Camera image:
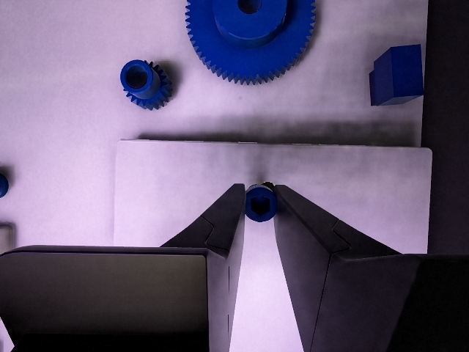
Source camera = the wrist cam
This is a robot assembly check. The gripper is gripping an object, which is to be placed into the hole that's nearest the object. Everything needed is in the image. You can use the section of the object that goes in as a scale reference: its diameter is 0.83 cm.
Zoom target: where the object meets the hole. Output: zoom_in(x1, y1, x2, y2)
zoom_in(210, 150, 310, 250)
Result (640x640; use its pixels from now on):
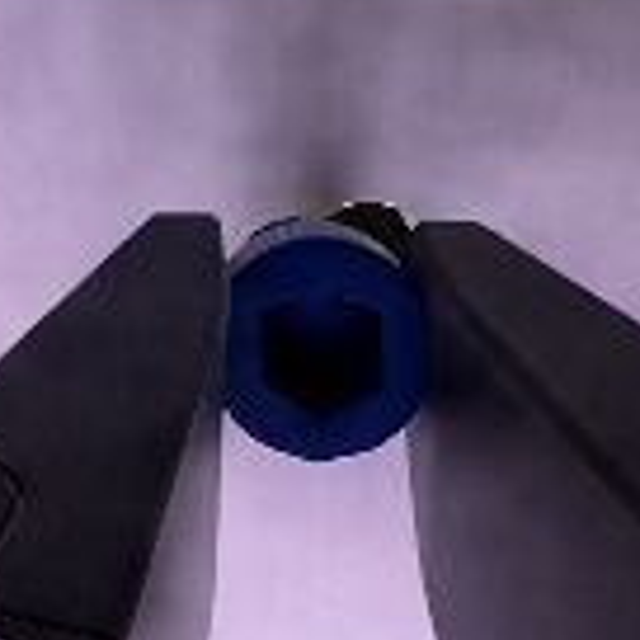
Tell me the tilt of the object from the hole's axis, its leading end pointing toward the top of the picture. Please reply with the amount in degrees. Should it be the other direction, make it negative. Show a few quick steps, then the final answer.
Leading end at [291, 275]
20 mm back along its center line: [309, 324]
If it were straight, that would be at [299, 305]
The difference has a component of 19.1 px toward the bottom of the picture
At about 16.56 px/mm, that's 19.1 / 16.56 = 1.2 mm
Its rear end leans asin(1.2 / 20) = 3° that way, so its leading end points toward the top of the picture
Answer: 3
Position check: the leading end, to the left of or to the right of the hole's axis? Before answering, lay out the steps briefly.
Leading end at [291, 275], hole at [368, 262]
Gap along the axis ≈ 5.3 mm
Pushed straight in, it lands at [290, 268]
Its miss has a component of 77.9 px to the left
Scale that way ≈ 13.55 px/mm
Offset = 77.9 / 13.55 = 5.7 mm
Answer: left
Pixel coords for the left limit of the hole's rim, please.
[306, 262]
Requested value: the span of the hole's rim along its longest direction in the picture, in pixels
123 px
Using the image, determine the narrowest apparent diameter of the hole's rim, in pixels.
120 px
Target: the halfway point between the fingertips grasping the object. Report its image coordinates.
[289, 299]
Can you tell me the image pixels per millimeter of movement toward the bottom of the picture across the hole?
13.5
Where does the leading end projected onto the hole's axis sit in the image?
[373, 268]
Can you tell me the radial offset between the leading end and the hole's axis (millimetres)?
5.8 mm
